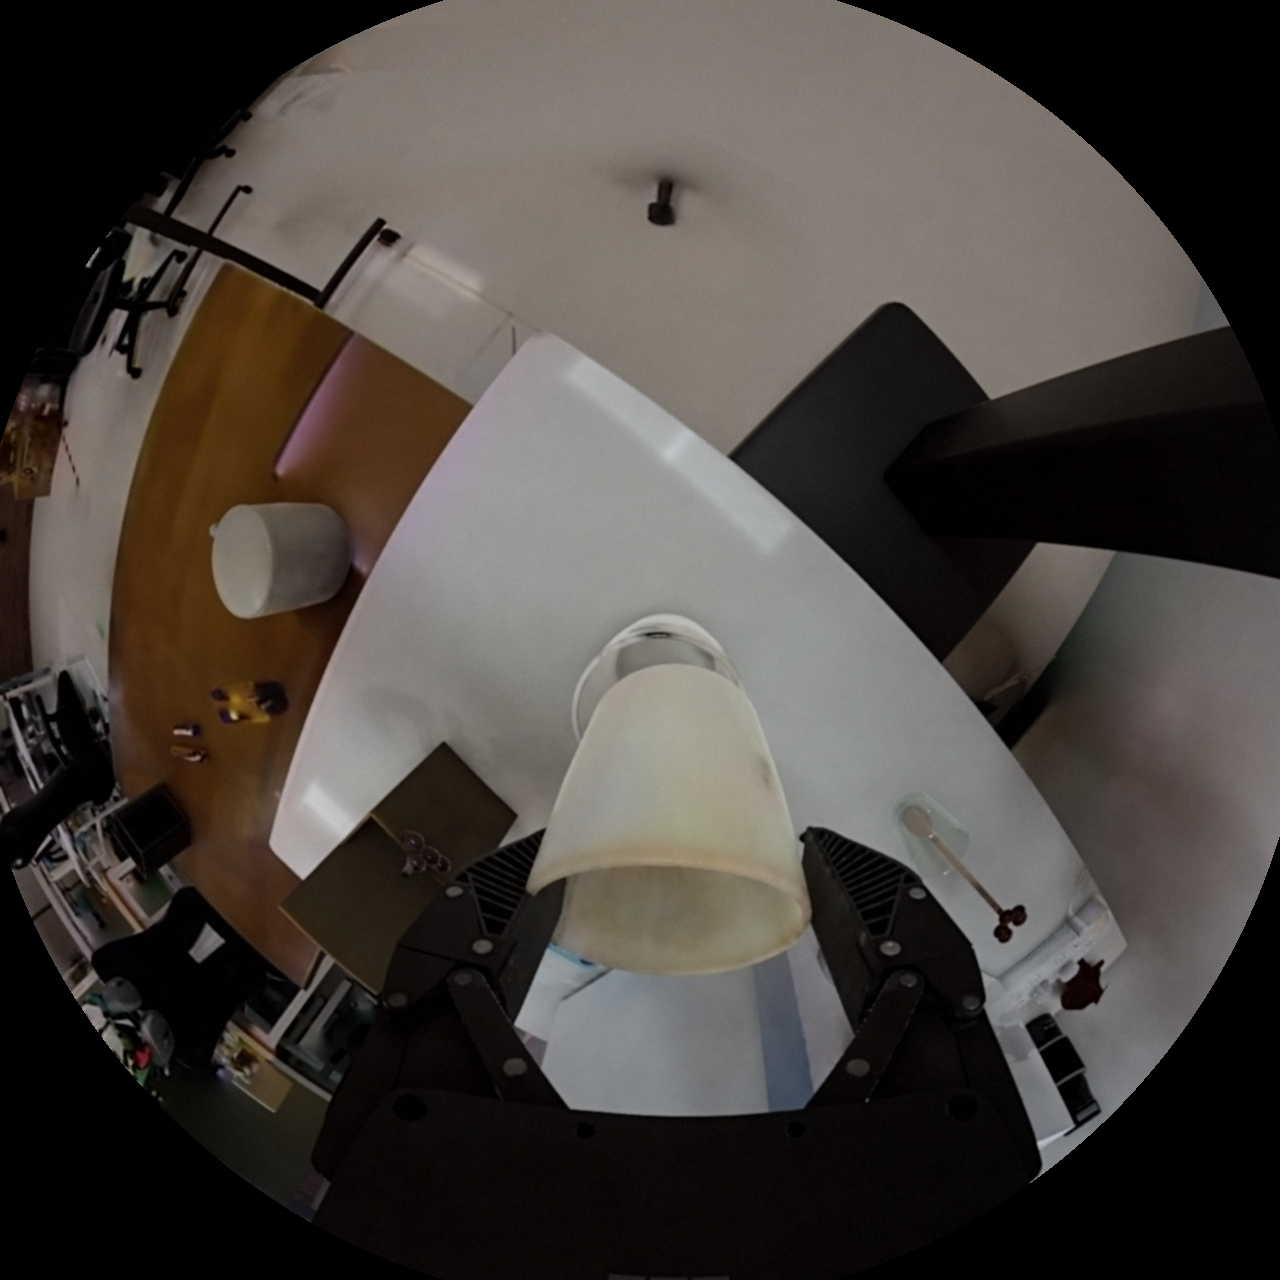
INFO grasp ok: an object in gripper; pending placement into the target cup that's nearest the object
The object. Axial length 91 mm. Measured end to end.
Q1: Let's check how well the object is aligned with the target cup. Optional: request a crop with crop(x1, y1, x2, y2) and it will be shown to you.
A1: crop(330, 490, 860, 1020)
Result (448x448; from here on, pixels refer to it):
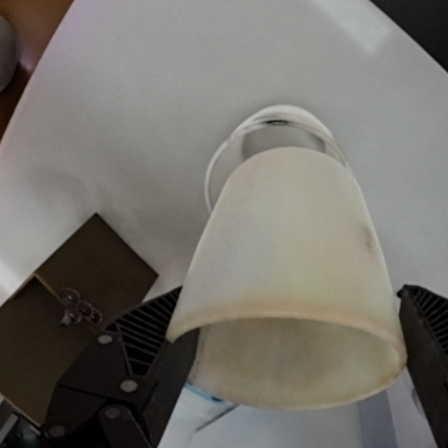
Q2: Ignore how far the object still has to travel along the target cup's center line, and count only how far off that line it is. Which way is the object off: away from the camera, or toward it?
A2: toward
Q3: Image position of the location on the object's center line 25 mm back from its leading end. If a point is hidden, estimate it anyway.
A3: (290, 237)
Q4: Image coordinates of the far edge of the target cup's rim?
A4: (275, 256)
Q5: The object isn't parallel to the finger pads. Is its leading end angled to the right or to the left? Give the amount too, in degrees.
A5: 1° right
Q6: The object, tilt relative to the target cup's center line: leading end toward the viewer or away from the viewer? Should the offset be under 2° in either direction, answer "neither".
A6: Toward
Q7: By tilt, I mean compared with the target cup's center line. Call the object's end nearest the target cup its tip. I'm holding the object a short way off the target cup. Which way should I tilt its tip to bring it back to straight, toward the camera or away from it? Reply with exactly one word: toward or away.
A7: away
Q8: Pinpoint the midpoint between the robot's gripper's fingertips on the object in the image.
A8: (287, 300)
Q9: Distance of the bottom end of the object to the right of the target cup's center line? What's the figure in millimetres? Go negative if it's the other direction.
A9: 6.7
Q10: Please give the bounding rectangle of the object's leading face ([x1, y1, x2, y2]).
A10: [226, 145, 357, 245]
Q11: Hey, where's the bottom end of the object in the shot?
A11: (292, 200)
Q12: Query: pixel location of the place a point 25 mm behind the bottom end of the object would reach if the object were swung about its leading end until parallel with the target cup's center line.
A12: (291, 224)
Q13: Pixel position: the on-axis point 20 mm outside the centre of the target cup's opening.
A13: (277, 211)
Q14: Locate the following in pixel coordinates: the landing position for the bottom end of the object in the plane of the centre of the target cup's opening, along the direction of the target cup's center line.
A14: (292, 189)
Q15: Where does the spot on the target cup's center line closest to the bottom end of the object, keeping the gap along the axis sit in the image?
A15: (278, 207)
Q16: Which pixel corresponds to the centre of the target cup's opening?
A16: (279, 195)
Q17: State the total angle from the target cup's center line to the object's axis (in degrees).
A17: 17
